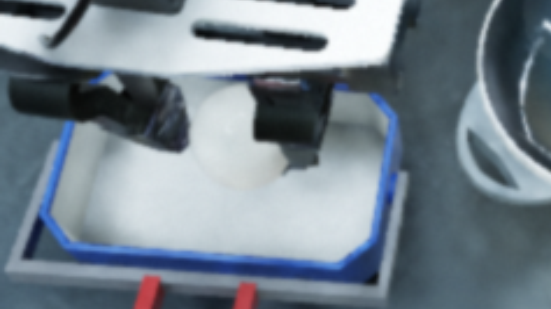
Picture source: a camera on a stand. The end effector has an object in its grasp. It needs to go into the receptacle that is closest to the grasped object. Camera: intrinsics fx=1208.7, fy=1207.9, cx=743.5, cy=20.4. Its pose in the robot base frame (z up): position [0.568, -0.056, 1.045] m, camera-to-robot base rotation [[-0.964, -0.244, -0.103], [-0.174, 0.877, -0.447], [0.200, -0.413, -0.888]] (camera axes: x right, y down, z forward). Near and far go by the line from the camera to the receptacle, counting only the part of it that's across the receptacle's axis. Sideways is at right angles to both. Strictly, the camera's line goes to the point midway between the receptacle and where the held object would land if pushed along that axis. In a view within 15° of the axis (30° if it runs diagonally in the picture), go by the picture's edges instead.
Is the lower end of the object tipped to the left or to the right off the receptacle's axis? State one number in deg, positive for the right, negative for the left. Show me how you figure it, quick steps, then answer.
Lower end at [250, 142]
20 mm back along its center line: [234, 124]
If it were straight, that would be at [241, 124]
The difference has a component of 6.1 px to the left
At about 2.94 px/mm, that's 6.1 / 2.94 = 2.1 mm
Its back end leans asin(2.1 / 20) = 6° that way, so its lower end points to the right
So: +6

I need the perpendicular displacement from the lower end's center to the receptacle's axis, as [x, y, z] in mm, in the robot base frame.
[9.2, 6.6, 0.0]

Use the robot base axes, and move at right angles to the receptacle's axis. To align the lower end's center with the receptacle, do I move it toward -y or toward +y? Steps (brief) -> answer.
Move to the right ≈ -11.2 mm, along [-0.71, -0.70, 0.00]
Move further from the camera ≈ 1.7 mm, along [0.70, -0.71, 0.00]
y: -11.2 × -0.7 + 1.7 × -0.71 = 6.6 mm
So: +y

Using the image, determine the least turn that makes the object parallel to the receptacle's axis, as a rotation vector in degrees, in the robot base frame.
[2, -7, 0]

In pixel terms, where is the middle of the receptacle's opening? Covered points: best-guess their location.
[226, 163]

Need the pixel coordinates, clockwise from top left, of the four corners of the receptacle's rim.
[89, 63], [394, 94], [366, 264], [39, 240]

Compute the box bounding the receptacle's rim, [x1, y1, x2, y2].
[39, 63, 394, 264]

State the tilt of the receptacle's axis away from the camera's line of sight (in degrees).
21

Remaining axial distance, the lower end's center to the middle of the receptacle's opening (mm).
Can't tell exactly from this far: probably 0 to 46 mm. A closer look would settle it.

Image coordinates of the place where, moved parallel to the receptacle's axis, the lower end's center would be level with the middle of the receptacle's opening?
[255, 152]

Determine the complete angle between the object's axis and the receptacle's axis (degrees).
7
